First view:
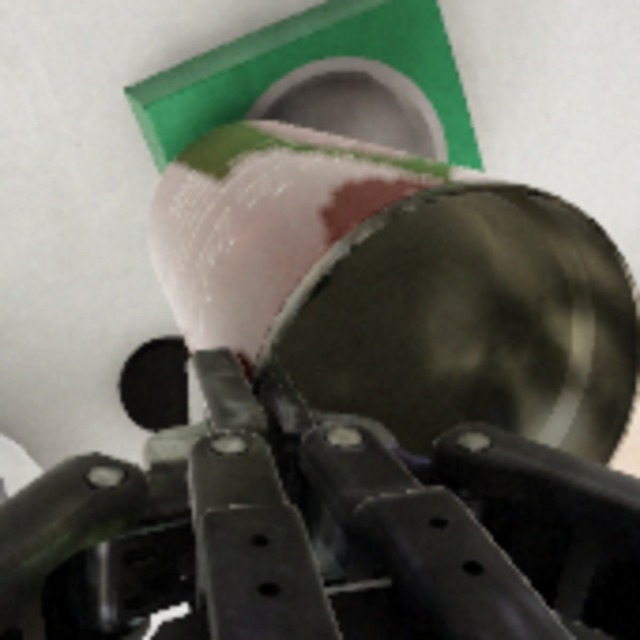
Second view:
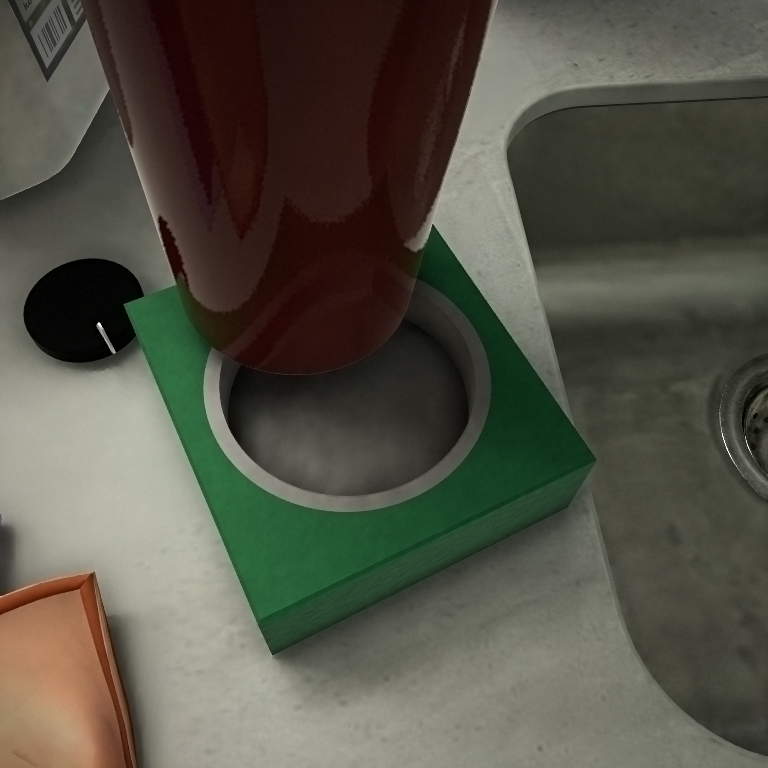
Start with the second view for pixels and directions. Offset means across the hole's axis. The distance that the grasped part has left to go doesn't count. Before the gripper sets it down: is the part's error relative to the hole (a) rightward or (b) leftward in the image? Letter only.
b
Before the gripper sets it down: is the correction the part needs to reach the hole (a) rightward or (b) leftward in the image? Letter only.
a
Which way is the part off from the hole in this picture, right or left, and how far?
Left, 13 mm
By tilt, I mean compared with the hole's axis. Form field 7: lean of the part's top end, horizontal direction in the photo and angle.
Right, 3°
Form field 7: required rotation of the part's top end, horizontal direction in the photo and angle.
Left, 3°
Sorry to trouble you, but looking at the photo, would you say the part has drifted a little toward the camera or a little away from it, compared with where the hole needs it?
away
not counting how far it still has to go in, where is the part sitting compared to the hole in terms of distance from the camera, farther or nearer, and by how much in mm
farther, 33 mm
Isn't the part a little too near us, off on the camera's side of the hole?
No
